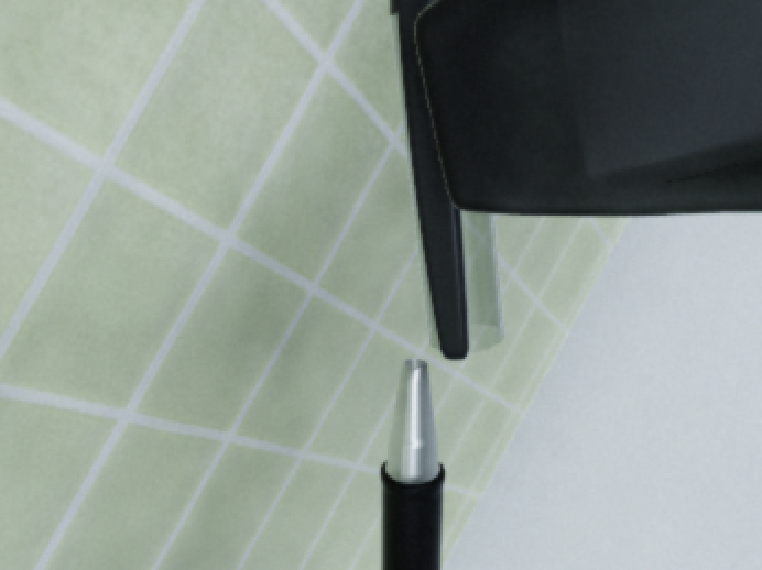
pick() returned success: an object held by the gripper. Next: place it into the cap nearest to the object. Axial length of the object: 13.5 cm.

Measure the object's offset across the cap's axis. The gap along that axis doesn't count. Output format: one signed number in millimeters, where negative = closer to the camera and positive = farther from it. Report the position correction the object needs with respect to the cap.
4.9
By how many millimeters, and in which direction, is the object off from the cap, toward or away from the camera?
4.9 mm toward the camera
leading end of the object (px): (414, 362)
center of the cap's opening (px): (466, 337)
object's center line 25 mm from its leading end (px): (411, 530)
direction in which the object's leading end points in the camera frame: [0.00, -0.93, -0.38]
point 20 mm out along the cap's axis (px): (480, 470)
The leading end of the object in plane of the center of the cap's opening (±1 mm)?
yes
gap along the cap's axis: 0.5 mm
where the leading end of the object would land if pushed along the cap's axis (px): (414, 359)
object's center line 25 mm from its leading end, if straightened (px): (436, 530)
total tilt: 8 degrees
